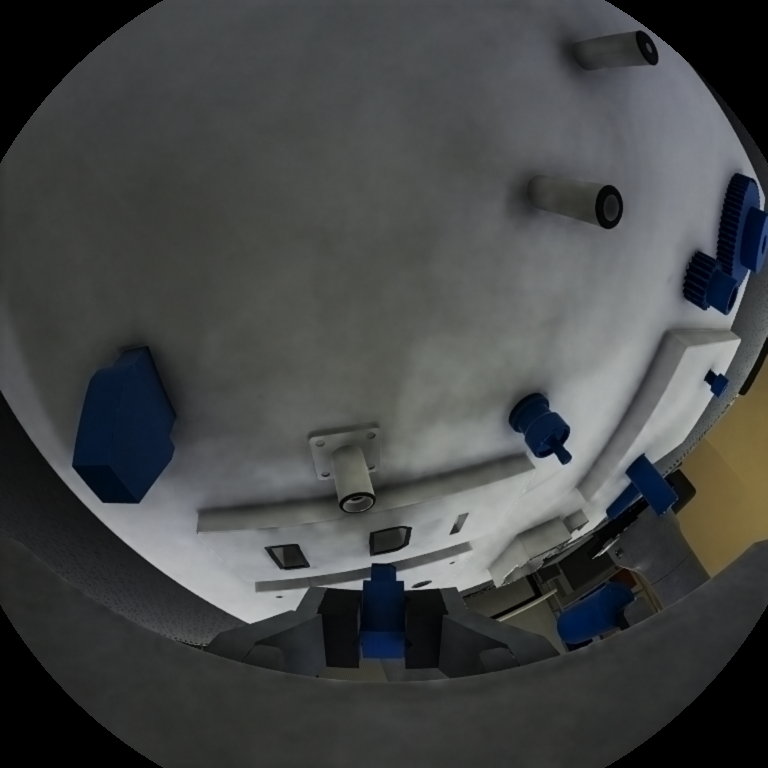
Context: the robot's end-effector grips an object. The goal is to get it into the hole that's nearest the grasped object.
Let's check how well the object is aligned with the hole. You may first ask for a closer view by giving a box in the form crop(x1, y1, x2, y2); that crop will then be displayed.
crop(290, 500, 480, 690)
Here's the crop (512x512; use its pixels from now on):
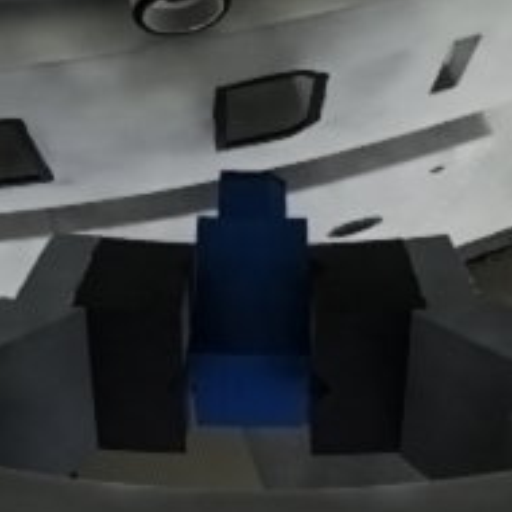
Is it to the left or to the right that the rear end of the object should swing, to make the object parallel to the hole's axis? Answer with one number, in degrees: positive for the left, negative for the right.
-12
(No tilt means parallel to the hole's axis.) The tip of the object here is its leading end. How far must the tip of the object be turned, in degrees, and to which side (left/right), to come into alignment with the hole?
12 degrees, left
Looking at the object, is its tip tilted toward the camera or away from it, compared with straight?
away
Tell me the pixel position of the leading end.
[253, 210]
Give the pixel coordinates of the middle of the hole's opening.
[269, 112]
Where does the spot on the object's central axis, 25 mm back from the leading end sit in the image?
[250, 381]
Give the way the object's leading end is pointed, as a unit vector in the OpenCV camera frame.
[0.01, -0.30, 0.96]
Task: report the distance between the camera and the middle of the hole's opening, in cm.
11.5 cm
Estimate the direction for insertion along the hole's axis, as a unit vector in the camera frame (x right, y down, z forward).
[-0.25, -0.58, 0.77]
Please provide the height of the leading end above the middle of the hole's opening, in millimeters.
13 mm
